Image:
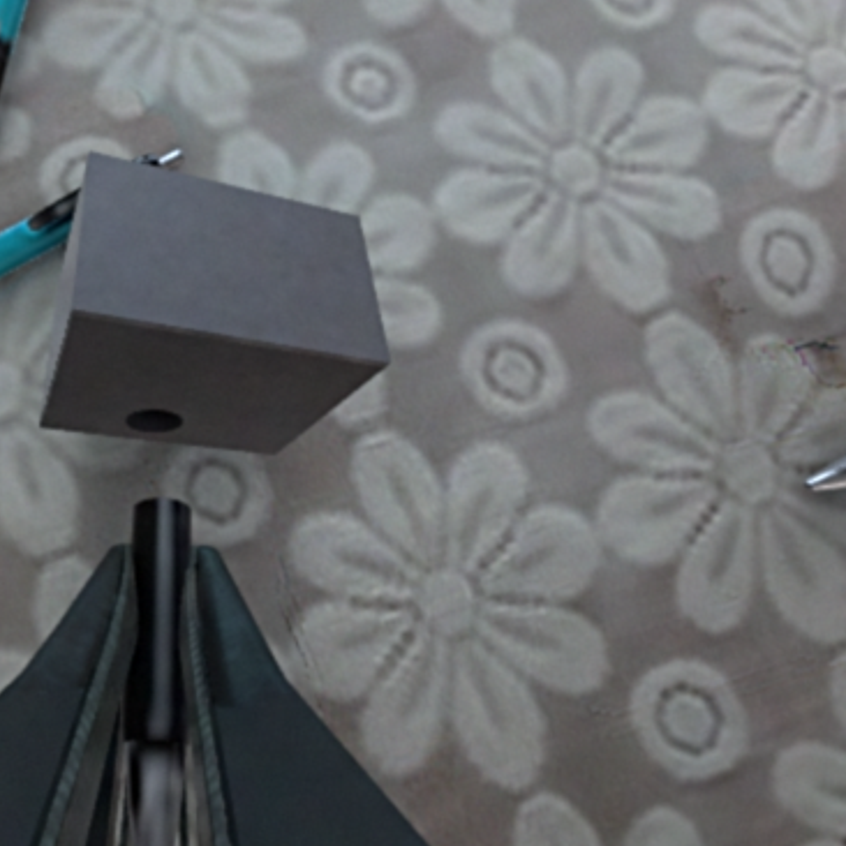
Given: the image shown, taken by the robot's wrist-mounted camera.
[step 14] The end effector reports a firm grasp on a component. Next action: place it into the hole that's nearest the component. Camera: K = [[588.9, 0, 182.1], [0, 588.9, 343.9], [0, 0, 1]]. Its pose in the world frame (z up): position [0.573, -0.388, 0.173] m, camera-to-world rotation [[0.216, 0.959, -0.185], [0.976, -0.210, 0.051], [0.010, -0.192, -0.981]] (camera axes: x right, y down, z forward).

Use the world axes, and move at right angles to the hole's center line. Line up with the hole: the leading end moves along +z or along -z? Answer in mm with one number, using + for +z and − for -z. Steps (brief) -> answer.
Move right ≈ -1.6 mm, along [0.23, 0.97, -0.03]
Move to the far side ≈ 5.6 mm, along [0.33, -0.11, -0.94]
z: -1.6 × -0.03 + 5.6 × -0.94 = -5.2 mm
Answer: -5.2
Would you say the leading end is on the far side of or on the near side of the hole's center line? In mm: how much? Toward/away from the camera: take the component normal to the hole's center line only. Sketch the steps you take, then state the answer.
Leading end at (161, 510), hole at (154, 421)
Gap along the axis ≈ 18.7 mm
Pushed straight in, it lands at (163, 409)
Its miss has a component of 12.1 px to the near side
Scale that way ≈ 2.19 px/mm
Offset = 12.1 / 2.19 = 5.5 mm
Answer: 5.5 mm to the near side
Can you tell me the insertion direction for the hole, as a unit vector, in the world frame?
[-0.92, 0.20, -0.34]
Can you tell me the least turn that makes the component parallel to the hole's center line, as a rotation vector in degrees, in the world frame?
[2, 9, 0]
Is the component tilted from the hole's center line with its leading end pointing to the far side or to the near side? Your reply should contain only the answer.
far side
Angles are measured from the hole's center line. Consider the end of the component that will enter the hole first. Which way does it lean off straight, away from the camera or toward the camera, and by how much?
Away from the camera, 9°
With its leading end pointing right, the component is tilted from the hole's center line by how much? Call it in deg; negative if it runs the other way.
+1
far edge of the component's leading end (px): (161, 523)
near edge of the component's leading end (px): (162, 497)
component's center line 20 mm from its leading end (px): (158, 639)
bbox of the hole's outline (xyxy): [124, 409, 183, 433]
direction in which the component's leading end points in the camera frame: [0.00, -0.76, 0.64]
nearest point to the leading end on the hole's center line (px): (152, 519)
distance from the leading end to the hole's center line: 5.8 mm
